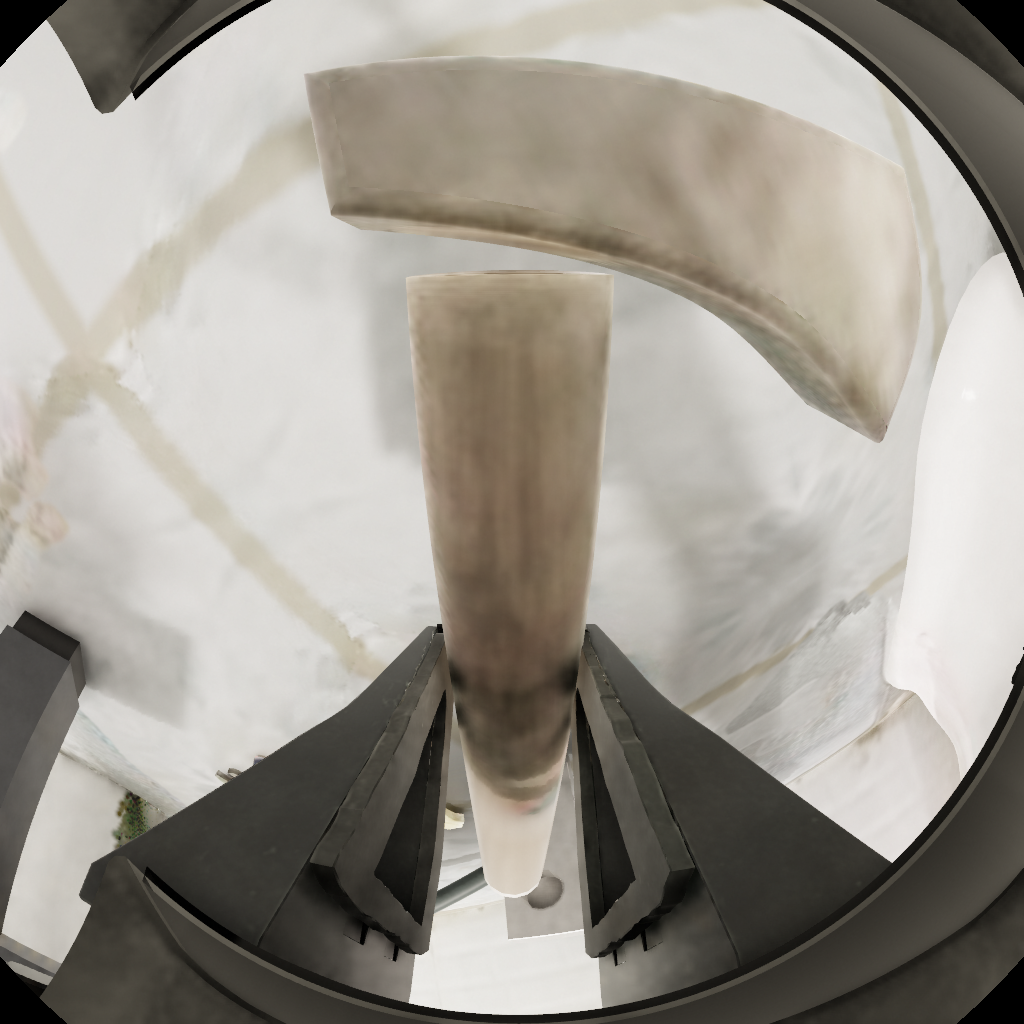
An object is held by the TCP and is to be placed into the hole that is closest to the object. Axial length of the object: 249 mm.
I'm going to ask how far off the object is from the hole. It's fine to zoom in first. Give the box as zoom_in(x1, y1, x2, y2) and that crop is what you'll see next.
zoom_in(370, 710, 650, 990)
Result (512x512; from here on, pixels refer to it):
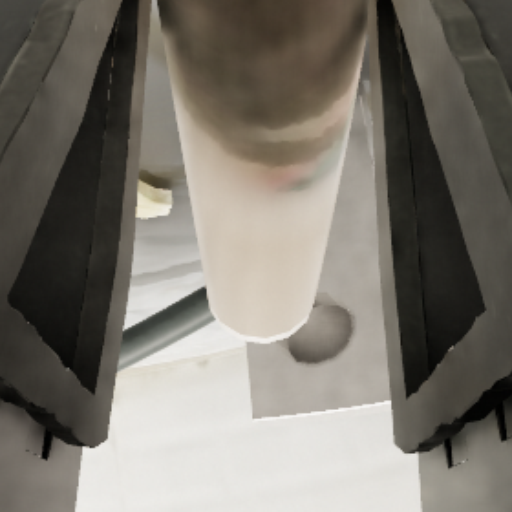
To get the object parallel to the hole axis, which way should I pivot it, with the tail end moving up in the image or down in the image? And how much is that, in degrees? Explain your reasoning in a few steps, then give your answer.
Leading end at (261, 297)
50 mm back along its center line: (255, 234)
If it were straight, that would be at (201, 245)
The difference has a component of 9.6 px up in the image
At about 4.44 px/mm, that's 9.6 / 4.44 = 2.2 mm
Its tail end leans asin(2.2 / 50) = 3° that way, so its leading end points down in the image
Answer: Down, 3 deg
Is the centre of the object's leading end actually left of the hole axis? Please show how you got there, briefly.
Leading end at (261, 297), hole at (312, 327)
Gap along the axis ≈ 82.5 mm
Pushed straight in, it lands at (322, 345)
Its miss has a component of 9.9 px right
Scale that way ≈ 3.03 px/mm
Offset = 9.9 / 3.03 = 3.3 mm
Answer: No
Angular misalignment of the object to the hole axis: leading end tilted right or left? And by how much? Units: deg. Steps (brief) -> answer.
Leading end at (261, 297)
50 mm back along its center line: (255, 234)
If it were straight, that would be at (201, 245)
The difference has a component of 52.5 px right
At about 4.86 px/mm, that's 52.5 / 4.86 = 10.8 mm
Its tail end leans asin(10.8 / 50) = 12° that way, so its leading end points left
Answer: Left, 12 deg
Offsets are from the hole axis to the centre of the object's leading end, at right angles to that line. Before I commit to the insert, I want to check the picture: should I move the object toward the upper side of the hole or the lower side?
Move it toward the upper side in the picture.
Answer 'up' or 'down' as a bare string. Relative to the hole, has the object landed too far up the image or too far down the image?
down
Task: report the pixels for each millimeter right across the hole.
3.0
